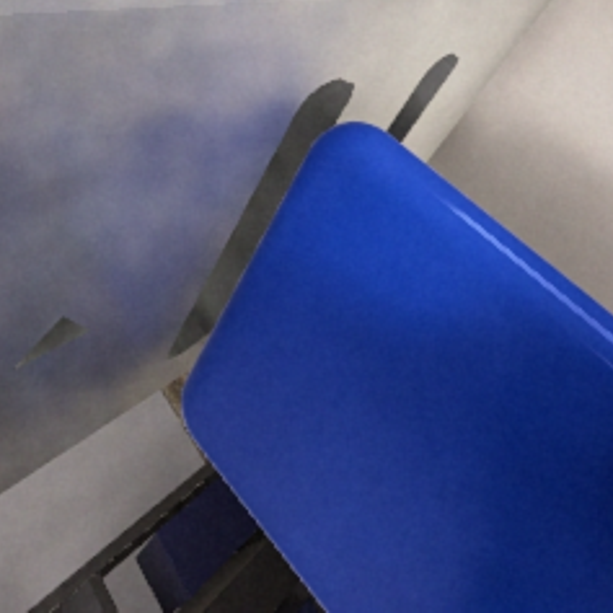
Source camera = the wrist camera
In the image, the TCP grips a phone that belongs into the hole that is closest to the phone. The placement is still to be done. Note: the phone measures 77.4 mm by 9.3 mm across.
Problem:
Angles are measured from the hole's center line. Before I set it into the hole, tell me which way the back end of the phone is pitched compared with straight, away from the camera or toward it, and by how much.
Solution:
Toward the camera by 2°
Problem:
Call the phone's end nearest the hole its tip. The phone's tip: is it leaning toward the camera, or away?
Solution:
away
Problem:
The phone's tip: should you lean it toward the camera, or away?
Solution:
toward
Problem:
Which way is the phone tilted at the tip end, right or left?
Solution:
Left
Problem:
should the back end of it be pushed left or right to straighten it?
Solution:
left
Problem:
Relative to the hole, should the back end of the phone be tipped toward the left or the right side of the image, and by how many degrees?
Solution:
Toward the left side, 6 degrees
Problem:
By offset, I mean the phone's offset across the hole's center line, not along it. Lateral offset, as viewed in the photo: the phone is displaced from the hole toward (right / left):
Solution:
Left
